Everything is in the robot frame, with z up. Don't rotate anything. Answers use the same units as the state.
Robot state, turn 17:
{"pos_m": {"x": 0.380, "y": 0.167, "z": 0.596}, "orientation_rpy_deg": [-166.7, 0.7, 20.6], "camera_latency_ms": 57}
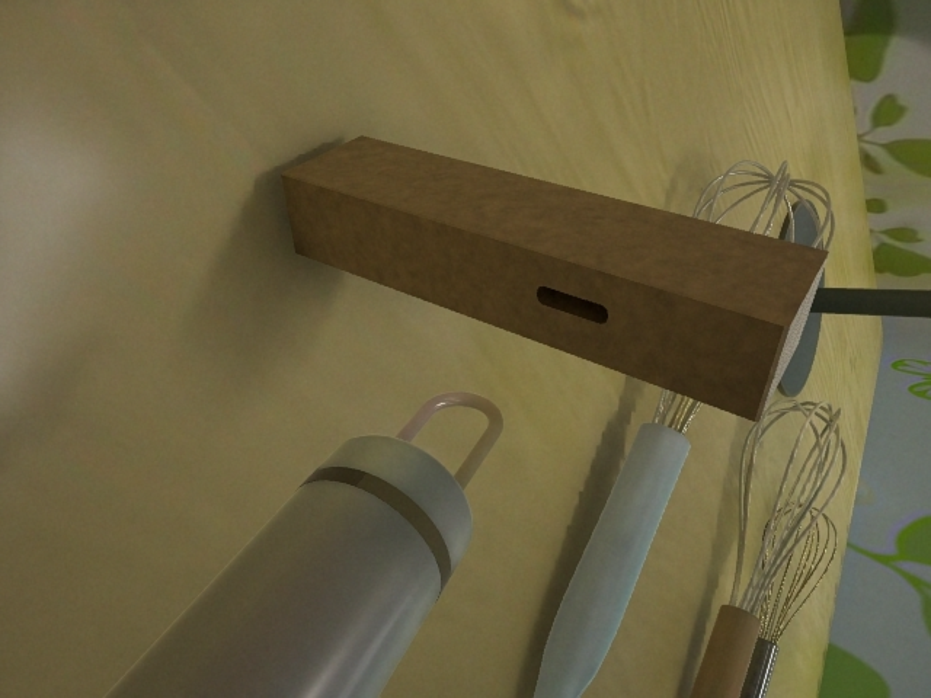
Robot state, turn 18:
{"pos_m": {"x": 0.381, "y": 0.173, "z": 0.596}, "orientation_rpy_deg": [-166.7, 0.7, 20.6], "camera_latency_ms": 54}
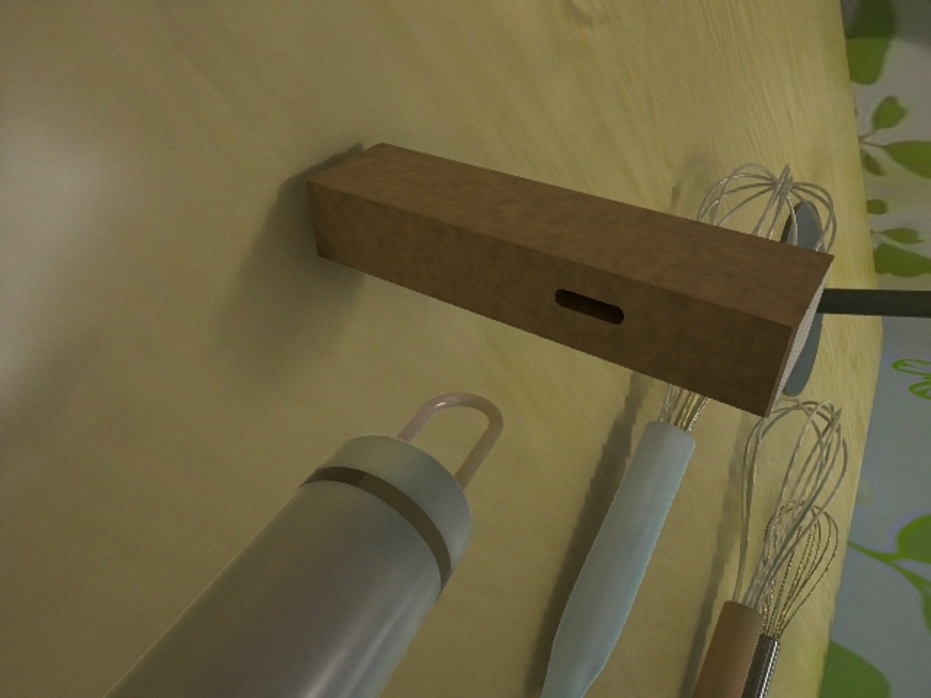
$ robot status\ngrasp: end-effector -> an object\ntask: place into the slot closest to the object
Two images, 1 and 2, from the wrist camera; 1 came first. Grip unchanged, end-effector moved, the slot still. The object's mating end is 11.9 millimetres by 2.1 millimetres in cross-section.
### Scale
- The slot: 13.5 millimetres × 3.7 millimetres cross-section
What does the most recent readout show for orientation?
[-166.7, 0.7, 20.6]
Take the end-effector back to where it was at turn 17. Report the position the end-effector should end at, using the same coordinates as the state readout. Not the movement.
{"x": 0.380, "y": 0.167, "z": 0.596}
